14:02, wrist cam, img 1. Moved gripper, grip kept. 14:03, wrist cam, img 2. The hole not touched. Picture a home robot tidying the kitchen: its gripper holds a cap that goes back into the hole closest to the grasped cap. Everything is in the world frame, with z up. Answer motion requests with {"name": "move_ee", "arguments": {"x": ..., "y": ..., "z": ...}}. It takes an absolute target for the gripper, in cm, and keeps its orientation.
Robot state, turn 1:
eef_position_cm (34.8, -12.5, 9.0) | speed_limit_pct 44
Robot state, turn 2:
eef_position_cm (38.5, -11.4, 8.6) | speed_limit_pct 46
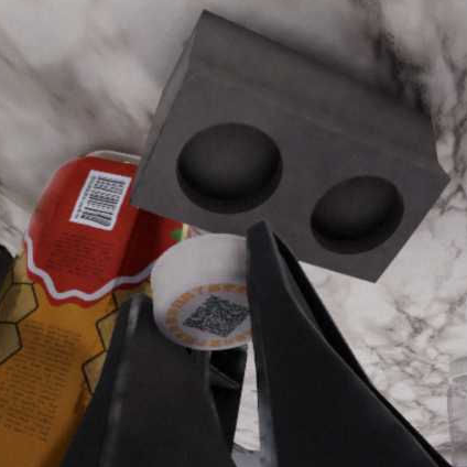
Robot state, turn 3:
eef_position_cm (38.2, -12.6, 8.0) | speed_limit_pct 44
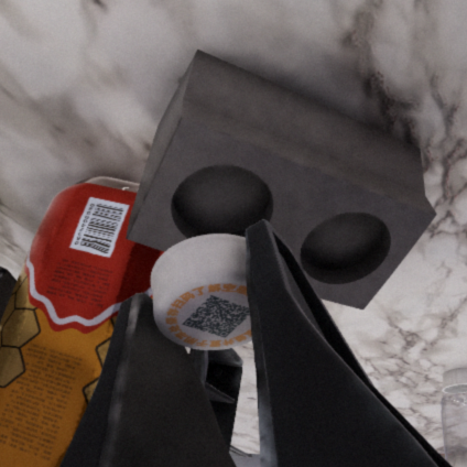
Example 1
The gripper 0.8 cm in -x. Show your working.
Now at (38.2, -12.6, 8.0)
Move by (-0.8, 0.0, 0.0)
x: 38.2 - 0.8 = 37.4
y: -12.6 + 0.0 = -12.6
z: 8.0 + 0.0 = 8.0
Answer: {"name": "move_ee", "arguments": {"x": 37.4, "y": -12.6, "z": 8.0}}
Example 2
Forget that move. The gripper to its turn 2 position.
{"name": "move_ee", "arguments": {"x": 38.5, "y": -11.4, "z": 8.6}}
